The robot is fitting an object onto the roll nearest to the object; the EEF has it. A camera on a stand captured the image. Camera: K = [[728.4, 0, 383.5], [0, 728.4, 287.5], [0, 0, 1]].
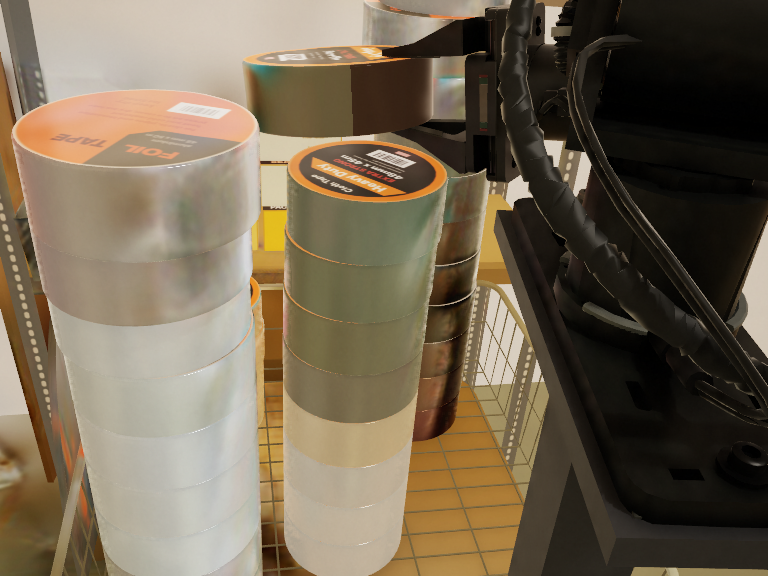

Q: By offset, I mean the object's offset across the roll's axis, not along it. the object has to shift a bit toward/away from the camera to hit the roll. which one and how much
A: away, 17 mm
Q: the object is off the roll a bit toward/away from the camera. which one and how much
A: toward, 17 mm
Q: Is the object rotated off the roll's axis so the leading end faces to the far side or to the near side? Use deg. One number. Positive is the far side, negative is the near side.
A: -8
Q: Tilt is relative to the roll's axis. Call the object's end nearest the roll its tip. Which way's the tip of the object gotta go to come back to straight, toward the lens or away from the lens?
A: Away
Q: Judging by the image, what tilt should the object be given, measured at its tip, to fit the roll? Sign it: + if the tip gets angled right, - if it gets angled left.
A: -6°
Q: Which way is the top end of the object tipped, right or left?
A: It's tipped left.
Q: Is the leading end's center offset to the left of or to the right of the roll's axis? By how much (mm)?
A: left, 21 mm
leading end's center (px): (341, 119)
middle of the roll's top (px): (367, 168)
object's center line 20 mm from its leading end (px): (339, 90)
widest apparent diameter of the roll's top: 160 px
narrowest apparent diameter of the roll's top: 61 px
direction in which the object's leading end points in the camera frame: [0.03, 0.92, 0.40]
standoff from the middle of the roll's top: 44 mm
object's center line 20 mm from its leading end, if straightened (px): (342, 91)
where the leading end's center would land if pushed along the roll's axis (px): (339, 175)
